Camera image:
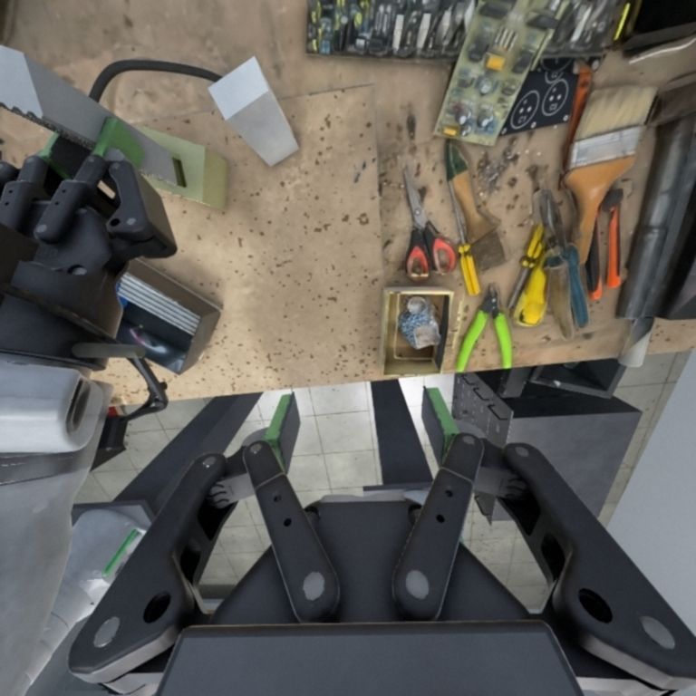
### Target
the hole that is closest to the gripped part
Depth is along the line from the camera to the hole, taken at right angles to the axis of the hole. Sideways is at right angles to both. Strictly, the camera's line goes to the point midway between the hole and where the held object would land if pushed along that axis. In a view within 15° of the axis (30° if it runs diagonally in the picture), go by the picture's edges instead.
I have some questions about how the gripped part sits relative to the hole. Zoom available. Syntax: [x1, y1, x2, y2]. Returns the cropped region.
[0, 0, 280, 280]
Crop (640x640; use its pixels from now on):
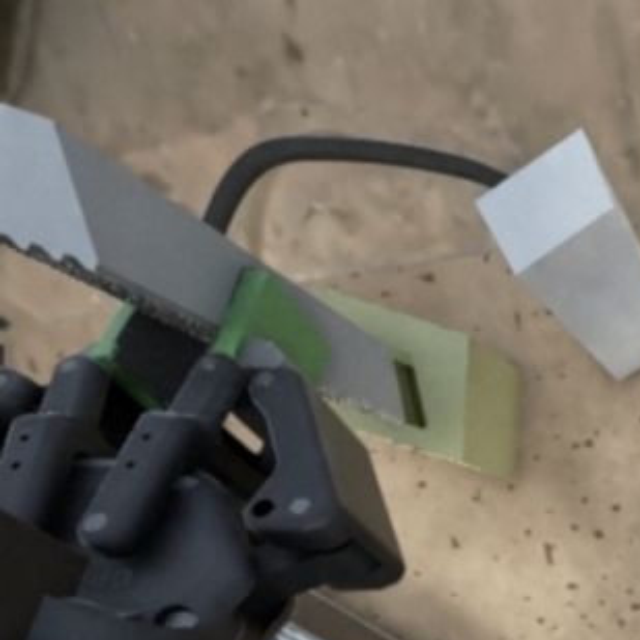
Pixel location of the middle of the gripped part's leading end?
x=363, y=376
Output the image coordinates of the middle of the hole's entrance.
x=386, y=382
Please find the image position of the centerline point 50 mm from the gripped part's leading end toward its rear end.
x=252, y=314
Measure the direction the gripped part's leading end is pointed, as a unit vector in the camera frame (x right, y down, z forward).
[0.01, -0.30, 0.96]
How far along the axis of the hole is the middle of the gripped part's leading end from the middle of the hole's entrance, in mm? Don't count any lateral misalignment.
20 mm
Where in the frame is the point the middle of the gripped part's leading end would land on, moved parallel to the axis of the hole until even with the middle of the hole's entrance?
x=395, y=391
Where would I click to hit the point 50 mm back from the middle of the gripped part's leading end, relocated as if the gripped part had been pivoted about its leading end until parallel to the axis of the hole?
x=254, y=327
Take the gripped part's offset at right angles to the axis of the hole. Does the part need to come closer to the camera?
No.
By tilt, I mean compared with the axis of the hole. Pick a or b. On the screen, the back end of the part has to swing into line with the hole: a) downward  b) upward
a
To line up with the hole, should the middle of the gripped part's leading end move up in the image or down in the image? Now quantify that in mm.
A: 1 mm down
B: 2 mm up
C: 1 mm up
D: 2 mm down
B
